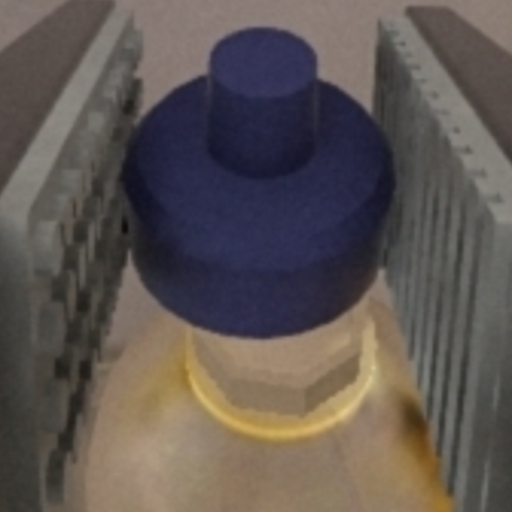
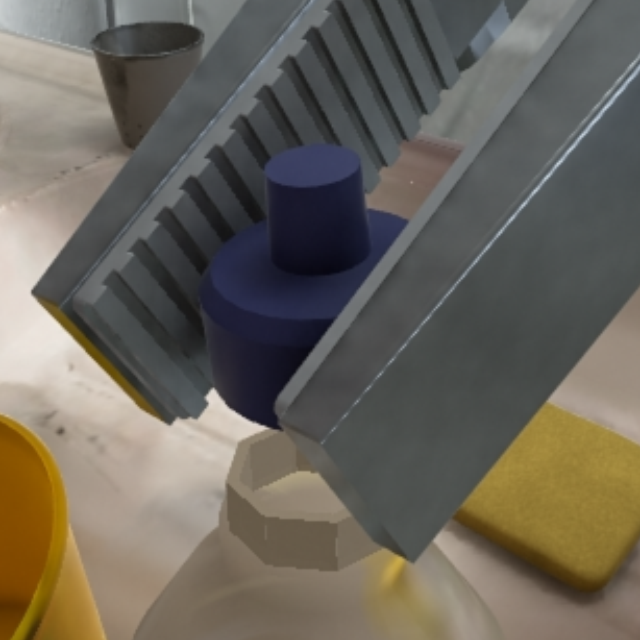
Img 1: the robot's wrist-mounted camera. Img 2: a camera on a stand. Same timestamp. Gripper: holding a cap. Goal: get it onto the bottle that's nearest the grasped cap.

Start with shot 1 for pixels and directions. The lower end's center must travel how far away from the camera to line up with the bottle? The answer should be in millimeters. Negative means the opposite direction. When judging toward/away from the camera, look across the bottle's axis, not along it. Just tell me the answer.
1

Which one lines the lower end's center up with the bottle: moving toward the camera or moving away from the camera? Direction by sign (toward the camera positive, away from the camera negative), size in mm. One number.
-1

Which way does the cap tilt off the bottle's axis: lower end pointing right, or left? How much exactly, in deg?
left, 1 degree

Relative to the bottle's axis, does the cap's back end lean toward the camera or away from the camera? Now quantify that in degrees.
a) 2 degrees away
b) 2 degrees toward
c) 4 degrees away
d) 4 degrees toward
c

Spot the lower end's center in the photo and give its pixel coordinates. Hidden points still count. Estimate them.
(257, 232)

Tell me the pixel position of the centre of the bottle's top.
(282, 307)

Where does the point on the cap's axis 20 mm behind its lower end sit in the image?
(262, 79)

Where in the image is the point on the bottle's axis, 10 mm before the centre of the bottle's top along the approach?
(283, 255)

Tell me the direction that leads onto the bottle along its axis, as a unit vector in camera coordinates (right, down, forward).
[-0.01, 0.65, 0.76]

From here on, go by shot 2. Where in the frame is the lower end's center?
(331, 360)

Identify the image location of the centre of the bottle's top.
(313, 466)

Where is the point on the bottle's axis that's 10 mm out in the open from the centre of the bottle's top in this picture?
(311, 391)

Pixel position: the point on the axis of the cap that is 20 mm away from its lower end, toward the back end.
(314, 184)

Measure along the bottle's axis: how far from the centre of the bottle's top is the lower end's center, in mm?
15 mm

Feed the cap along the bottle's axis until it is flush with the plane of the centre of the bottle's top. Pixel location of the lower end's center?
(333, 474)

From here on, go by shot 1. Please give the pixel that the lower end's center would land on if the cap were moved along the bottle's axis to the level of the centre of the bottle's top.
(258, 311)

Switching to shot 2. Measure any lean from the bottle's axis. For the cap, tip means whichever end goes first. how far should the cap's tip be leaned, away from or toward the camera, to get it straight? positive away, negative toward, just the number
-2°

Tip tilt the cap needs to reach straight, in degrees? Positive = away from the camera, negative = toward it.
-2°
